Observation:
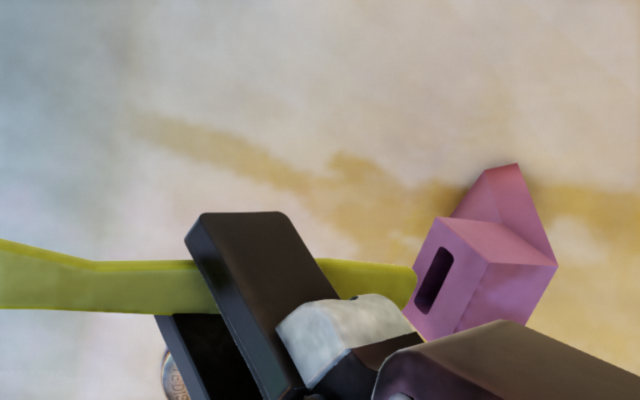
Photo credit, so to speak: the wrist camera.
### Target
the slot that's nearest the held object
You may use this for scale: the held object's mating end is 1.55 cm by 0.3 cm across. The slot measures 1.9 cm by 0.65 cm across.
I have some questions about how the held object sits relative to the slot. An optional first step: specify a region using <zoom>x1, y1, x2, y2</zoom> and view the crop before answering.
<zoom>270, 160, 510, 400</zoom>
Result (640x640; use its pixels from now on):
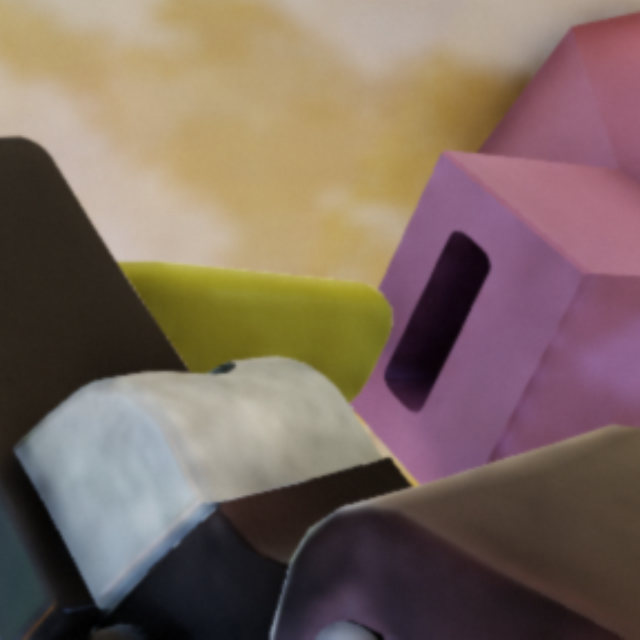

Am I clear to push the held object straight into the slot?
No. Swing the held object's tail end 5 degrees away from the camera, pivoting on its leading end. Move the held object 3 mm up in the image and 3 mm away from the camera. Then slide it straight in.

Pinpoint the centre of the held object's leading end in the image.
(372, 353)

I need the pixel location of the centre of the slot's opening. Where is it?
(435, 322)

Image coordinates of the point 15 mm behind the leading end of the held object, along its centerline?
(255, 349)

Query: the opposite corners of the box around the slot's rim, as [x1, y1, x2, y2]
[384, 231, 490, 412]

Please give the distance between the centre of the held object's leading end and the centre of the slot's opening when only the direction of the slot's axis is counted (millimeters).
11

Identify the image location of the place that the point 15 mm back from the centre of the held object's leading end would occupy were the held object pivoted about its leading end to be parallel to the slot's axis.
(246, 351)

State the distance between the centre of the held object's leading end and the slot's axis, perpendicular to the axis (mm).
4
